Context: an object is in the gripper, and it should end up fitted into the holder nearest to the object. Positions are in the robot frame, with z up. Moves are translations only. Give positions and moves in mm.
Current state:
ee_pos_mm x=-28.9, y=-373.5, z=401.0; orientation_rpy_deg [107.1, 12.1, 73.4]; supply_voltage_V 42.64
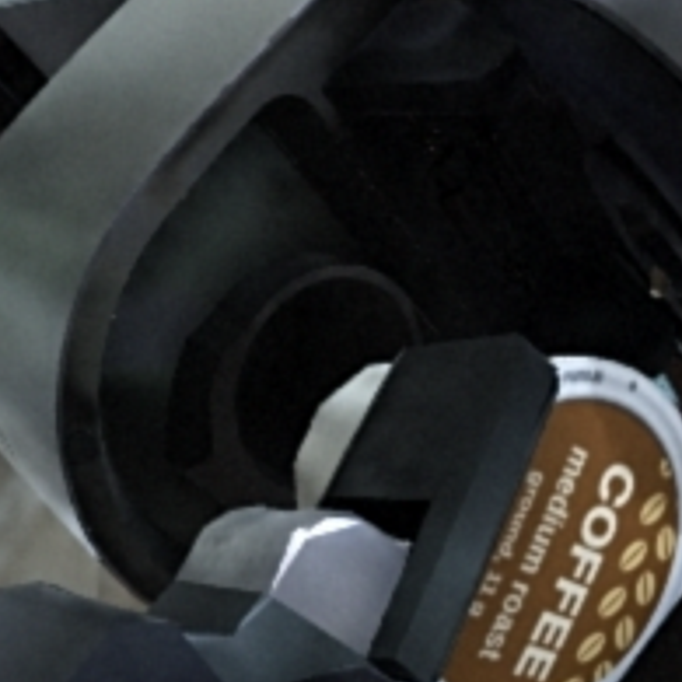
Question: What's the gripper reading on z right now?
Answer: 401.0
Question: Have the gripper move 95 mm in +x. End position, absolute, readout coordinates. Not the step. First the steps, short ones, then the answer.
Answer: Now at x=-28.9, y=-373.5, z=401.0
Move by x=95.0, y=0.0, z=0.0
x: -28.9 + 95.0 = 66.1
y: -373.5 + 0.0 = -373.5
z: 401.0 + 0.0 = 401.0
Answer: x=66.1, y=-373.5, z=401.0
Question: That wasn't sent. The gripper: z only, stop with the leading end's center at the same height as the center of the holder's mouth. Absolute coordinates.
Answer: x=-28.9, y=-373.5, z=360.0
